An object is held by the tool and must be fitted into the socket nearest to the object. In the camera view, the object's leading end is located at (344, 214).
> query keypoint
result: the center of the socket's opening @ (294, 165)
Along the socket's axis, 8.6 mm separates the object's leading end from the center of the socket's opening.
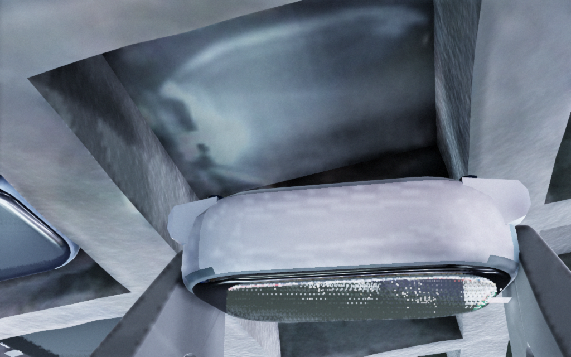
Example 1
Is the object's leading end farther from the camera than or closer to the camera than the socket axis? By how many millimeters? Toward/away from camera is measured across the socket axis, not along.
farther, 4.0 mm
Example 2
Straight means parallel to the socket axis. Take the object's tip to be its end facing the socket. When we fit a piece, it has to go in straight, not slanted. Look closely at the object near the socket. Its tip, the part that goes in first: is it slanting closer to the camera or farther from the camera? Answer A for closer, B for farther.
A
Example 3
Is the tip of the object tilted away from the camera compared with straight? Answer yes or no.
no
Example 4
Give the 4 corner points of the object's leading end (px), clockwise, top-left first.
(194, 185), (488, 161), (457, 236), (251, 248)
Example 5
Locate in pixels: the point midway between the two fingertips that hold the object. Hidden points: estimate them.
(347, 260)
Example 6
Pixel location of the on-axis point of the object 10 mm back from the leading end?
(347, 276)
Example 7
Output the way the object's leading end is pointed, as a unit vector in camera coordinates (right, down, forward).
[0.00, -0.91, 0.41]
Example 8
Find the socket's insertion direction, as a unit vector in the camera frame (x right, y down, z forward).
[-0.09, -0.78, 0.62]
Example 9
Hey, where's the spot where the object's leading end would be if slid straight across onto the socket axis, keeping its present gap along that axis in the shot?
(300, 207)
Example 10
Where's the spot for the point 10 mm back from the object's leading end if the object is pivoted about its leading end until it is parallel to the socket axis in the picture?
(355, 270)
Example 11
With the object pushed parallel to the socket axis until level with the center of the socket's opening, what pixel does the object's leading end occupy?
(335, 173)
